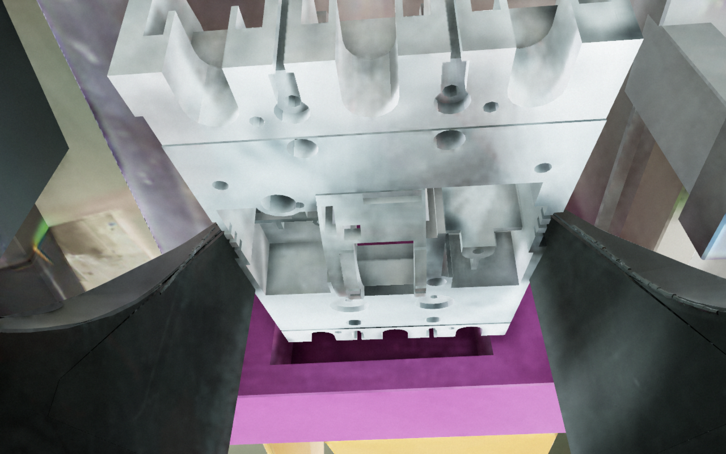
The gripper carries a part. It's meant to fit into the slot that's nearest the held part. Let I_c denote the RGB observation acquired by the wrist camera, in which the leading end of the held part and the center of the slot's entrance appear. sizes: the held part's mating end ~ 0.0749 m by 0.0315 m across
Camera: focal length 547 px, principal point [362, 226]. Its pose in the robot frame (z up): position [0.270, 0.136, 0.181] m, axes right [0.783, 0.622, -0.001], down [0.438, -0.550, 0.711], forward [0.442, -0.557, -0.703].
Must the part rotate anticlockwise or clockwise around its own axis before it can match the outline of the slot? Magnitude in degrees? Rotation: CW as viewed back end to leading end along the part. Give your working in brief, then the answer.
Across its leading end, its midline runs from [291, 300] to [499, 292]
Matched to the slot, that would run from [291, 302] to [498, 291]
So it's rolled about 1° clockwise
=> 1° anticlockwise
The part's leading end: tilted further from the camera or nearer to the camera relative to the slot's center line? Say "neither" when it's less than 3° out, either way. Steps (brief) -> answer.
If it were straight, the part would be seen about 37° from end-on
It's seen about 21° from end-on
Its back end leans 37 - 21 = 16° nearer to the camera, so its leading end points further from the camera
=> Further
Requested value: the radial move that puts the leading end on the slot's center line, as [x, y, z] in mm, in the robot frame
[-4.3, -4.0, 3.1]
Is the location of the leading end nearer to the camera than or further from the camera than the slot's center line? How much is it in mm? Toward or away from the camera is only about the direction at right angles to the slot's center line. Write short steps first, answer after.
Leading end at [393, 296], slot at [379, 319]
Gap along the axis ≈ 8.9 mm
Pushed straight in, it lands at [394, 311]
Its miss has a component of 6.4 px further from the camera
Scale that way ≈ 2.23 px/mm
Offset = 6.4 / 2.23 = 2.9 mm
=> 2.9 mm further
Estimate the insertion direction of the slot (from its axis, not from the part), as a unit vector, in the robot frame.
[0.68, -0.73, 0.00]
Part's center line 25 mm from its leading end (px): [391, 268]
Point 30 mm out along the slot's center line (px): [373, 266]
